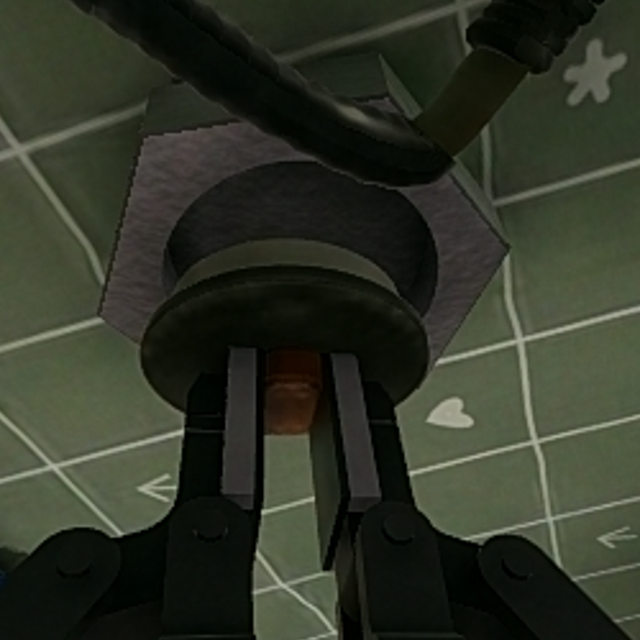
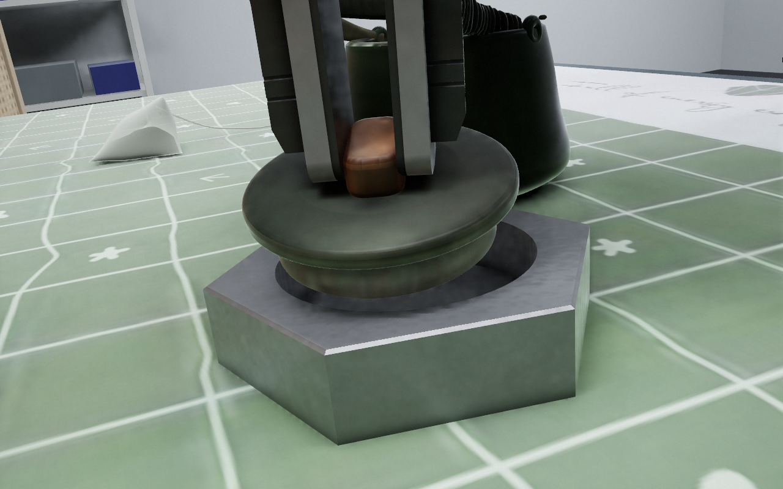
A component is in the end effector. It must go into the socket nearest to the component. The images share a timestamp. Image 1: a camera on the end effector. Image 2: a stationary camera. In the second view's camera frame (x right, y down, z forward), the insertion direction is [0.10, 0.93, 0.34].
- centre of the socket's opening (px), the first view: (302,284)
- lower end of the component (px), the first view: (287,314)
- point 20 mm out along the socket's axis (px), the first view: (307,345)
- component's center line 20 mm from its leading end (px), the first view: (287,395)
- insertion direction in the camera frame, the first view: [-0.10, -0.69, 0.72]
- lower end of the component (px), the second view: (386,232)
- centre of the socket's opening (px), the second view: (404,253)
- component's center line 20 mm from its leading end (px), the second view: (374,151)
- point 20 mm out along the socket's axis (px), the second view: (396,170)
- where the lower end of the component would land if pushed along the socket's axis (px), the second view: (389,260)
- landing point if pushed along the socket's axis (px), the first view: (286,295)
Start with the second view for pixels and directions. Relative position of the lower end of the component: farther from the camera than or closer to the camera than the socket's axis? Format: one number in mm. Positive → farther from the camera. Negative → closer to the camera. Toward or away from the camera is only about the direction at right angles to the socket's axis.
-3.0
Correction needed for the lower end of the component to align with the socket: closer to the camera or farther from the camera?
farther
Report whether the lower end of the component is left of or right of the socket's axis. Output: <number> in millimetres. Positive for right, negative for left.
-3.7
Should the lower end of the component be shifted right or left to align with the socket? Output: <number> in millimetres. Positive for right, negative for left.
3.7
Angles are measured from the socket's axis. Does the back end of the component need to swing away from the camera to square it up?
Yes
